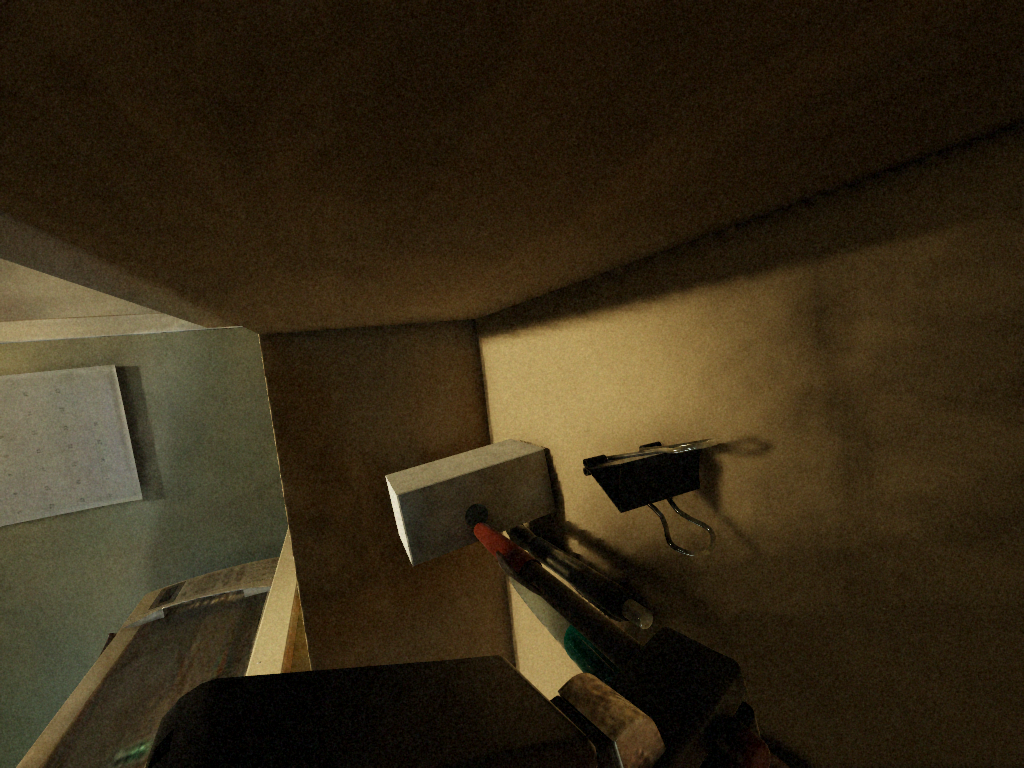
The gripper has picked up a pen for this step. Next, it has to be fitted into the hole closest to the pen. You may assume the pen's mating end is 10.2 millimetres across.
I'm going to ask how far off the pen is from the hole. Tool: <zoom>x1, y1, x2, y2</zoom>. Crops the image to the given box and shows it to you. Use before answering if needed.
<zoom>450, 490, 550, 590</zoom>
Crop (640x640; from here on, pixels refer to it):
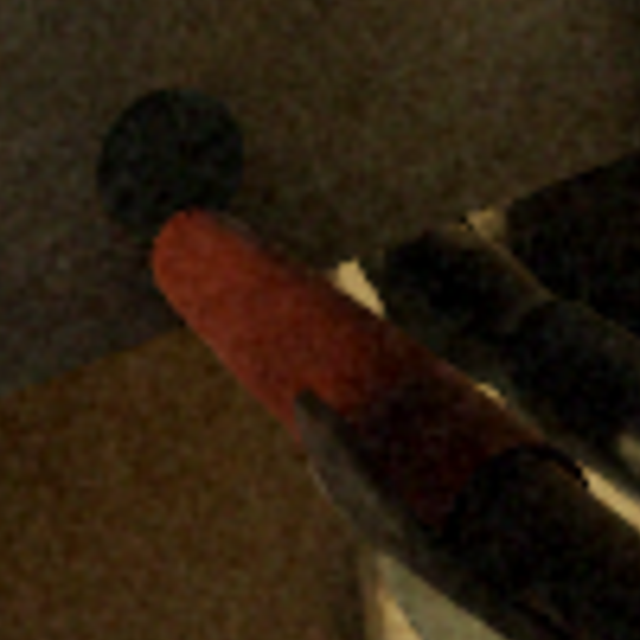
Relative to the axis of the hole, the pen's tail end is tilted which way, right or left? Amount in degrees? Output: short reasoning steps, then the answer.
Leading end at [193, 252]
50 mm back along its center line: [480, 493]
If it were straight, that would be at [443, 497]
The difference has a component of 38.3 px right
At about 14.35 px/mm, that's 38.3 / 14.35 = 2.7 mm
Its tail end leans asin(2.7 / 50) = 3° that way, so its leading end points left
So: Right, 3°
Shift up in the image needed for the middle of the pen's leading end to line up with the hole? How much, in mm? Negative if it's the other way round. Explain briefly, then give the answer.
Leading end at [193, 252], hole at [171, 165]
Gap along the axis ≈ 4.0 mm
Pushed straight in, it lands at [178, 237]
Its miss has a component of 72.5 px down in the image
Scale that way ≈ 12.07 px/mm
Offset = 72.5 / 12.07 = 6.0 mm
So: 6.0
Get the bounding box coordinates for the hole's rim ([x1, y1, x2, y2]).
[96, 87, 244, 244]
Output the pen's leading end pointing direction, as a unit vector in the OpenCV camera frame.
[-0.44, 0.00, 0.90]
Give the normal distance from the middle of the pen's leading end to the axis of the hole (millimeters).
6.0 mm
